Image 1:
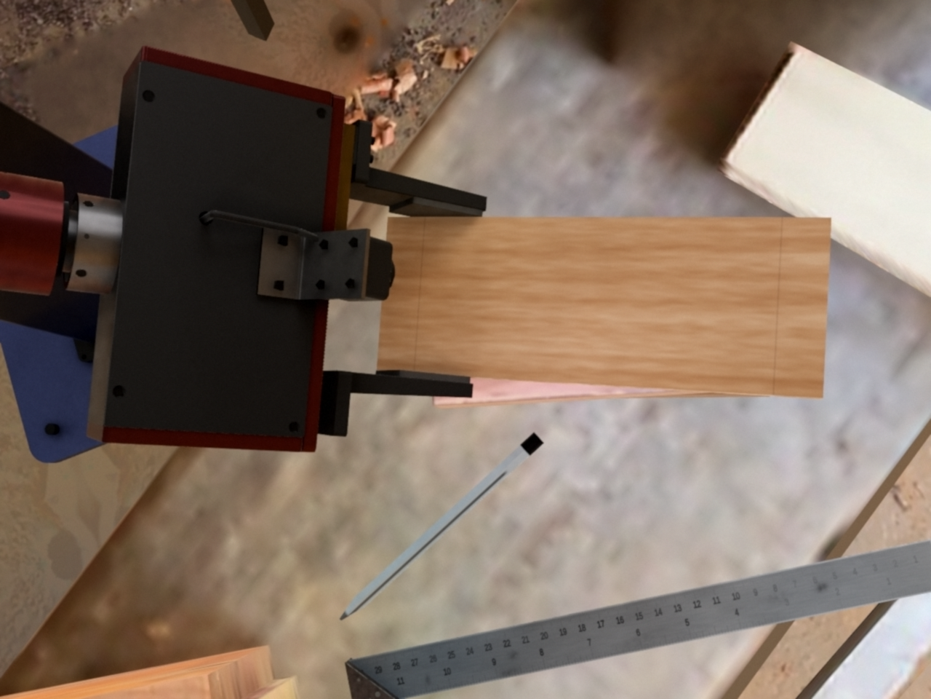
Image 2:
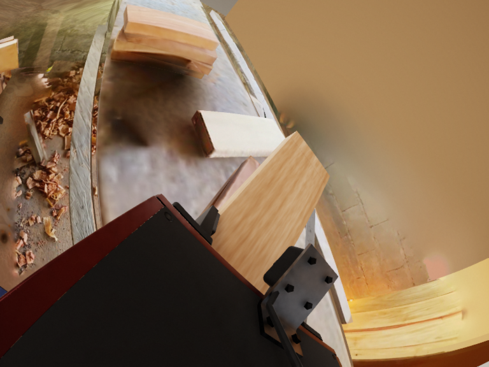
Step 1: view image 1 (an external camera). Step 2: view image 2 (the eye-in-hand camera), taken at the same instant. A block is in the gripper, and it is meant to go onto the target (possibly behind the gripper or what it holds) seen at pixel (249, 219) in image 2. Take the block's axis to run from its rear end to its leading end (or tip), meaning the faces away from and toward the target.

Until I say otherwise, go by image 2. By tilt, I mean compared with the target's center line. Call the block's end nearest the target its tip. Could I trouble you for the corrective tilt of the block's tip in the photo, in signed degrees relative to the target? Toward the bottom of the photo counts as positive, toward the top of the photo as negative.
+7°
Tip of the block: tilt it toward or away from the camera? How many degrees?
Toward, 8°
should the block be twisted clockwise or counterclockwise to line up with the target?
counterclockwise
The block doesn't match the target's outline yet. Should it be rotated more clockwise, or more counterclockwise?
It should be rotated more counterclockwise.
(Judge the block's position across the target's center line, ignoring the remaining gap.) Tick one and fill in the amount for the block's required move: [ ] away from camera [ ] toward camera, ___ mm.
Away from camera, 1.0 mm
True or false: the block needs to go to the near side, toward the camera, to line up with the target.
False
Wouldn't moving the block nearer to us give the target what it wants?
No
